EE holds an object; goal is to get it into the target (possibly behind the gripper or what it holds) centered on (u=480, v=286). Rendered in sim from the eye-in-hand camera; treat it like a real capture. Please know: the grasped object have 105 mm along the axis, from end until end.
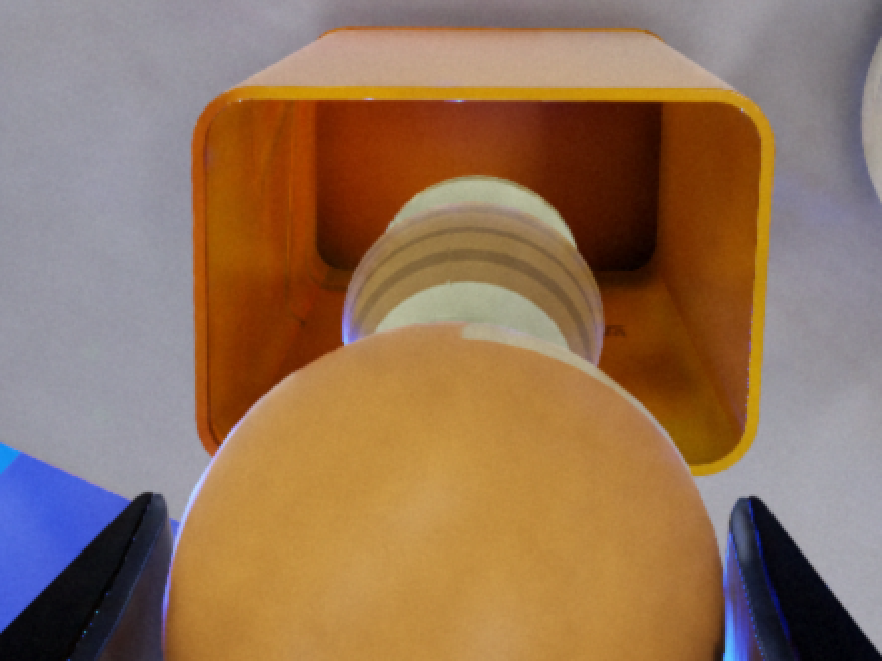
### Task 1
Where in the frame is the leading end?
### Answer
[478, 274]
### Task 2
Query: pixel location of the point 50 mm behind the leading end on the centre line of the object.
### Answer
[464, 424]
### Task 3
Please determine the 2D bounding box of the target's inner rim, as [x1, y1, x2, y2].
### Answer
[197, 97, 763, 465]
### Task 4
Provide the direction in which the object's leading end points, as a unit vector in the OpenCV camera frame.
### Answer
[-0.01, -0.21, 0.98]
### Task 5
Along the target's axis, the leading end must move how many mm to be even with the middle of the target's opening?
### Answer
2.3 mm
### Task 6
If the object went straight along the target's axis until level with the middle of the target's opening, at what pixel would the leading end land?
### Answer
[478, 270]
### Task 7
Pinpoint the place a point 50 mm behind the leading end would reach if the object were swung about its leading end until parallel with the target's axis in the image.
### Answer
[468, 401]
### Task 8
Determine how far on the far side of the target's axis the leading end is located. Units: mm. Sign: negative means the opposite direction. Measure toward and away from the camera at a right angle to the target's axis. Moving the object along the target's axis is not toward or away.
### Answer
-2.5
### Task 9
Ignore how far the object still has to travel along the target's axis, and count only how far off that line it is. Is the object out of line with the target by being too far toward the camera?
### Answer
Yes
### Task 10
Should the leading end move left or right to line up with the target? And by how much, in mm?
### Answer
right, 0.5 mm
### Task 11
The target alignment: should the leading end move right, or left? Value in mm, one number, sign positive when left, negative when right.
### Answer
-0.5
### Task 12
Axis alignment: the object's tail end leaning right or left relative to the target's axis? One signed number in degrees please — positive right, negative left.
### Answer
0
